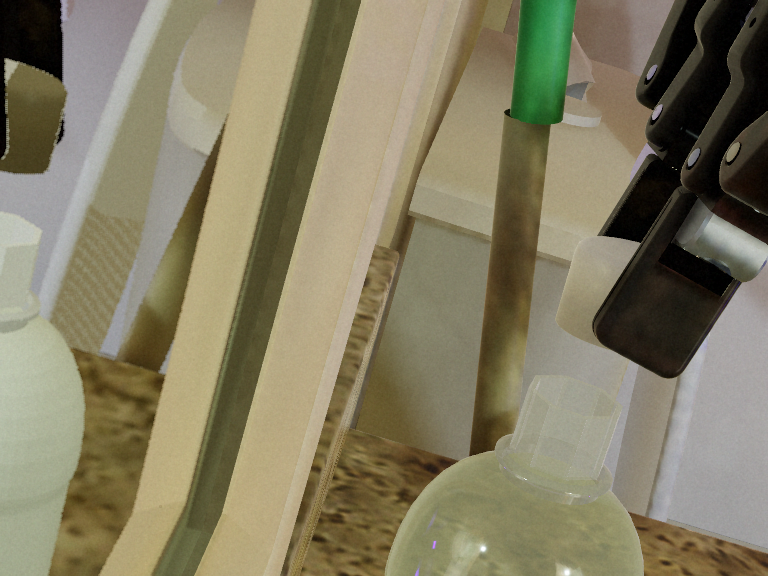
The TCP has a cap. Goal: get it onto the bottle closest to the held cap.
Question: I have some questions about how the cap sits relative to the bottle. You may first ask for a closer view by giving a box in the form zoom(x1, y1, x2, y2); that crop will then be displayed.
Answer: zoom(510, 240, 740, 470)
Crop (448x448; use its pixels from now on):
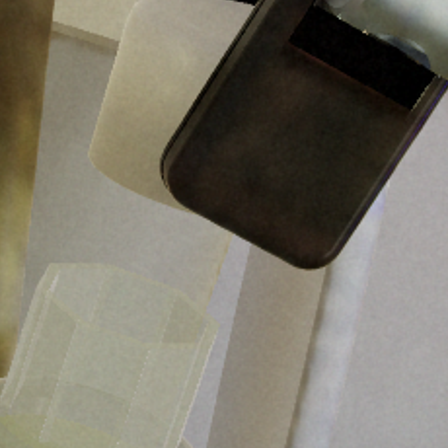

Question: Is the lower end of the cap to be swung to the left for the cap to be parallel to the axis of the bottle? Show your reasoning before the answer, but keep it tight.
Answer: Lower end at [206, 185]
10 mm back along its center line: [229, 103]
If it were straight, that would be at [233, 106]
The difference has a component of 4.7 px to the left
At about 8.89 px/mm, that's 4.7 / 8.89 = 0.5 mm
Its back end leans asin(0.5 / 10) = 3° that way, so its lower end points to the right
Final answer: yes

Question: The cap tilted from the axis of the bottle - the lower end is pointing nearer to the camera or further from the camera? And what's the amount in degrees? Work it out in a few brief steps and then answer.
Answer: If it were straight, the cap would be seen about 71° from end-on
It's seen about 75° from end-on
Its back end leans 75 - 71 = 4° further from the camera, so its lower end points nearer to the camera
Final answer: 4° nearer

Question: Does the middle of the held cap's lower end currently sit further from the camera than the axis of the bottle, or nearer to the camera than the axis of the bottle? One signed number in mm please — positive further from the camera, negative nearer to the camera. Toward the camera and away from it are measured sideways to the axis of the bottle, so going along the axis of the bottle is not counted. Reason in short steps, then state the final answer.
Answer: Lower end at [206, 185], bottle at [128, 305]
Gap along the axis ≈ 18.4 mm
Pushed straight on, it lands at [158, 328]
Its miss has a component of 11.7 px nearer to the camera
Scale that way ≈ 3.15 px/mm
Offset = 11.7 / 3.15 = 3.7 mm
Final answer: -3.7

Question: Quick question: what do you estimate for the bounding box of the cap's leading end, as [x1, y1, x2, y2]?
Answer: [87, 142, 325, 230]

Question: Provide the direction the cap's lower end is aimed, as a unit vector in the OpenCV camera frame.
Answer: [-0.23, 0.94, 0.26]

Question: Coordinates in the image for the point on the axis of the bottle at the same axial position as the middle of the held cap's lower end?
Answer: [175, 164]
